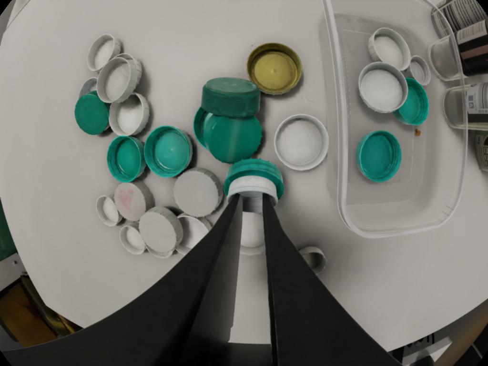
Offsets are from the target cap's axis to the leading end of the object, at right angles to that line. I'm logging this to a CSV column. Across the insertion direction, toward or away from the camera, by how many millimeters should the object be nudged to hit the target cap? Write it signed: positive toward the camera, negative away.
-17.6

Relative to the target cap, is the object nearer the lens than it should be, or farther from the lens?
Nearer

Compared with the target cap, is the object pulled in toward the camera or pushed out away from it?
Pulled in

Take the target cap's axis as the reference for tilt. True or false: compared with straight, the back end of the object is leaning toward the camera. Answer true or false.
false

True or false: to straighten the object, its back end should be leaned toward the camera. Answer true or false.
true

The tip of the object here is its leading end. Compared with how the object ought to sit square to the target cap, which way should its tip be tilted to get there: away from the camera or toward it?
Away from the camera
